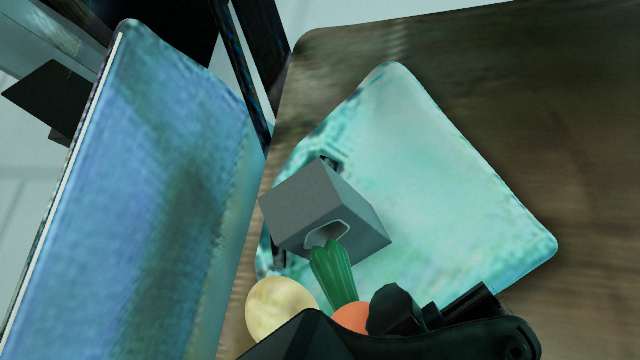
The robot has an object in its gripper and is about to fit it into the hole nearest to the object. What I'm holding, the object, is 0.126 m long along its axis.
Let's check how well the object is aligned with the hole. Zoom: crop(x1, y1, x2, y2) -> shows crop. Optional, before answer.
crop(250, 200, 400, 350)
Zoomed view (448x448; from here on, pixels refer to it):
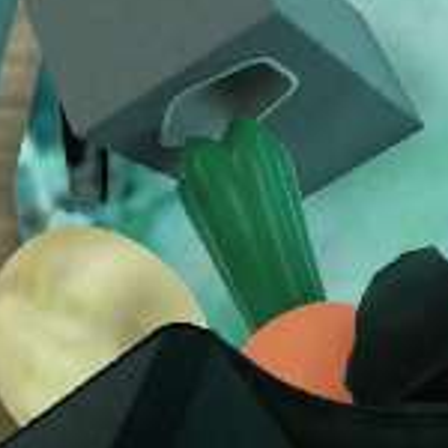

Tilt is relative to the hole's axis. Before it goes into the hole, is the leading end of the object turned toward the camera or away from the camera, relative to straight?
away
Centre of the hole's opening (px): [227, 104]
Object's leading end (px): [220, 145]
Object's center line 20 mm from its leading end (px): [269, 256]
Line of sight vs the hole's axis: 65°
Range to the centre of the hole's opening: 19.6 cm
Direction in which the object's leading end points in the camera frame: [-0.33, -0.67, 0.67]
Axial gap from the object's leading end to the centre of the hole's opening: 5.6 mm
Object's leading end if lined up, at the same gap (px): [242, 136]
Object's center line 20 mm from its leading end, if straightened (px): [274, 264]
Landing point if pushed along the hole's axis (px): [206, 113]
